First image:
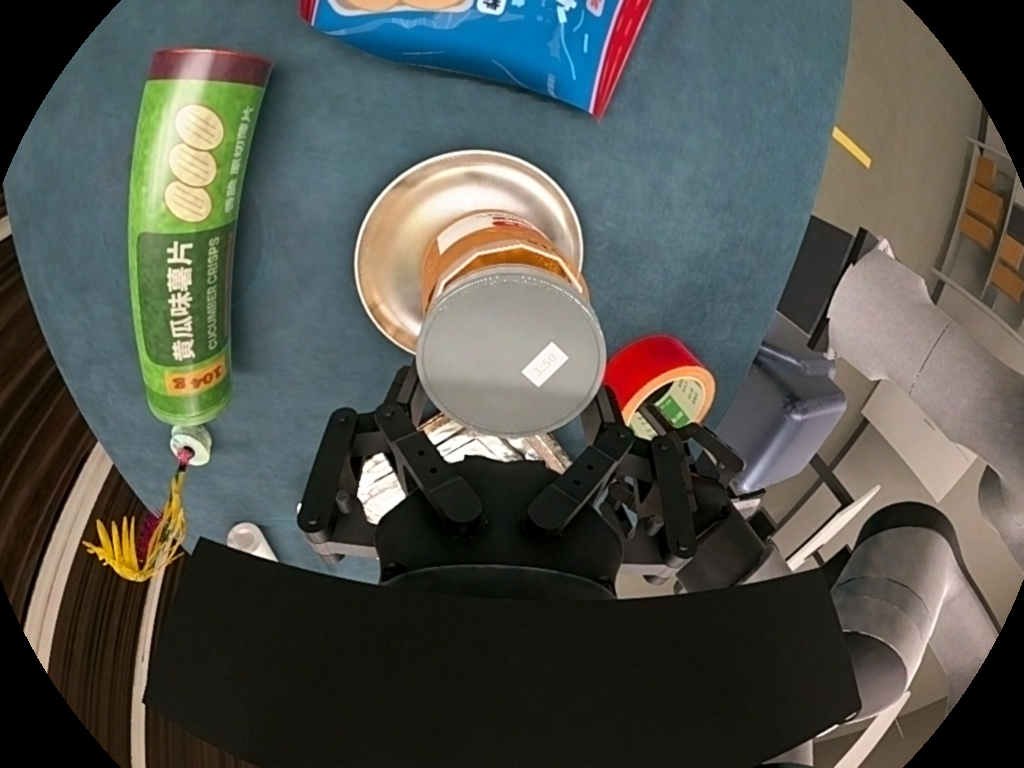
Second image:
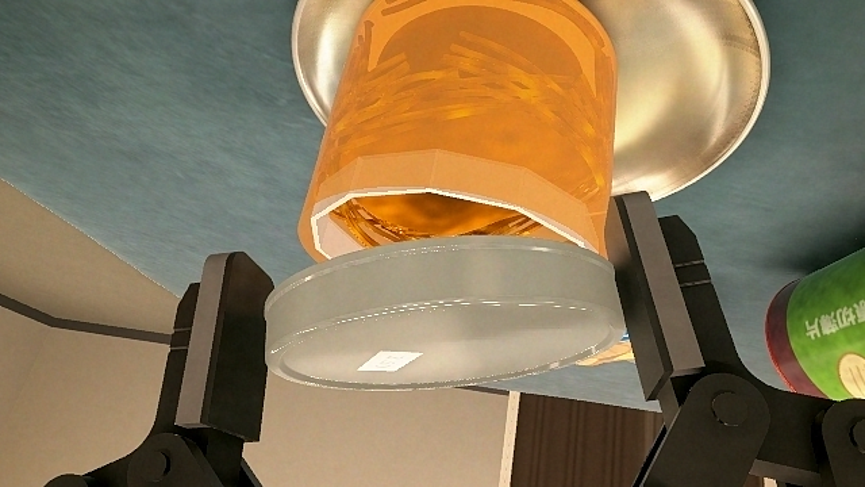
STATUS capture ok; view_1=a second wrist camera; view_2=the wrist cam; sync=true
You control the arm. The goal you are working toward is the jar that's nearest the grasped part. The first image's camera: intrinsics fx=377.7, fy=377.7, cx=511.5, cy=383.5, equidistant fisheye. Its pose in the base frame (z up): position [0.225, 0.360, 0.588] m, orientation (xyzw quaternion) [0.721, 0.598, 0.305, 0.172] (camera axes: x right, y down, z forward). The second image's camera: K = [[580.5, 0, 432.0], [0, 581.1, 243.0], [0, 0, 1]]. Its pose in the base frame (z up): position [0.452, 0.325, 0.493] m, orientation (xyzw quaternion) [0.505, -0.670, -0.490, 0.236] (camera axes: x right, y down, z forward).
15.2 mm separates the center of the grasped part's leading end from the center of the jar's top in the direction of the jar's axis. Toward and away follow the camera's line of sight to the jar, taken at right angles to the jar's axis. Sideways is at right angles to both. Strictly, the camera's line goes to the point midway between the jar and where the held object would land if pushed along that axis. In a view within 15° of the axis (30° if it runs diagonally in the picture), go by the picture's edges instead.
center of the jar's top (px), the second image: (449, 263)
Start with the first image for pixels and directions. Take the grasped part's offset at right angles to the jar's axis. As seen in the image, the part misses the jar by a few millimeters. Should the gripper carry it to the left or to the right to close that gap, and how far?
To the right, 5 mm
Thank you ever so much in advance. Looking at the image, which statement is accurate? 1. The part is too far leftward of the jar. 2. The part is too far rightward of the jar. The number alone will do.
1
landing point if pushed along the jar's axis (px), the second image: (452, 251)
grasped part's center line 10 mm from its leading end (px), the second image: (445, 346)
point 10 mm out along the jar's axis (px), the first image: (514, 331)
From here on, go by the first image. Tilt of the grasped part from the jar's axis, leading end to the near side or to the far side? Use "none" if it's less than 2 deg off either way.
far side
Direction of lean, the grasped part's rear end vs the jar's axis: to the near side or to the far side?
near side
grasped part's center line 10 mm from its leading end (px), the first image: (510, 363)
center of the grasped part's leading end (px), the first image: (511, 352)
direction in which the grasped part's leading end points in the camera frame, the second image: [-0.08, -0.91, 0.40]
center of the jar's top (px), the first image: (509, 321)
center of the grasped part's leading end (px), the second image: (442, 306)
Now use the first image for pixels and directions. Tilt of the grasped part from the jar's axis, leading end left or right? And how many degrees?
right, 12 deg
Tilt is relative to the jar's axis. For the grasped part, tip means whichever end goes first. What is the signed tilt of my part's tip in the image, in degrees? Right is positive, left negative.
12°
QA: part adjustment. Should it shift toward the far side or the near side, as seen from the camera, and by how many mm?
Near side, 6 mm
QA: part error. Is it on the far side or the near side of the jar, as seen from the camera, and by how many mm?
Far side, 6 mm
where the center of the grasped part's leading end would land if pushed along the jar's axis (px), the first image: (503, 335)
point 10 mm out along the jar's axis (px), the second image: (443, 297)
